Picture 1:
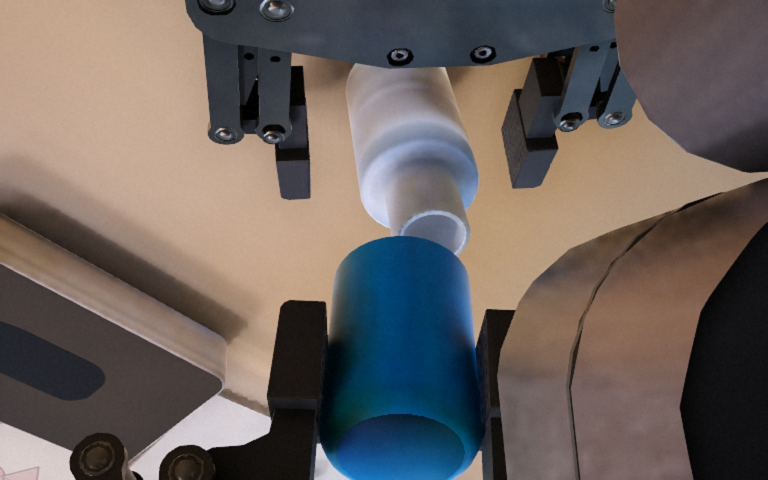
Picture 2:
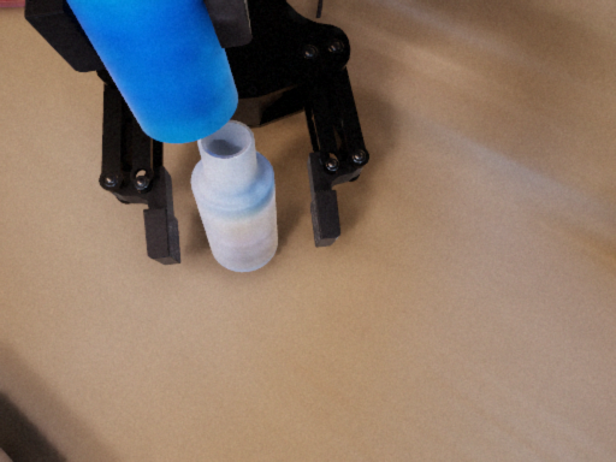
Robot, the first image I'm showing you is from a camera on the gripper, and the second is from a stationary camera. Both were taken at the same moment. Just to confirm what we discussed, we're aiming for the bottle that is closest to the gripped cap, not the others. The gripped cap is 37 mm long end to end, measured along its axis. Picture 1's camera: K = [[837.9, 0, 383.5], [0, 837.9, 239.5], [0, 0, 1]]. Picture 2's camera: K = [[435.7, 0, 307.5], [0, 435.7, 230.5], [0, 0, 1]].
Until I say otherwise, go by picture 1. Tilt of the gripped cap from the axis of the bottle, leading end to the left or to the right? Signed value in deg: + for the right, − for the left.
7.2
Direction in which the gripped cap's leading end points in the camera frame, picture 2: [0.10, 0.52, 0.85]
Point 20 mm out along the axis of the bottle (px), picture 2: (215, 82)
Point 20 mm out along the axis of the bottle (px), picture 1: (448, 307)
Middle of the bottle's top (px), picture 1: (431, 237)
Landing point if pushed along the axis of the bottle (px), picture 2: (198, 143)
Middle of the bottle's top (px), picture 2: (226, 139)
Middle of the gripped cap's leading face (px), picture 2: (188, 105)
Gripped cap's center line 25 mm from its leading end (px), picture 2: (148, 13)
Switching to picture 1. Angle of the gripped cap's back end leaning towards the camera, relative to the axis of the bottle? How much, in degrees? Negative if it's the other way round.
2.2
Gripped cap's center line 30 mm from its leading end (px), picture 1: (400, 415)
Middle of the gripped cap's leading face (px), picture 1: (401, 288)
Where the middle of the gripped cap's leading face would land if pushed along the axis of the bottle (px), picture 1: (393, 240)
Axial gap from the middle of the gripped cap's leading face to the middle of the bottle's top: 13.8 mm
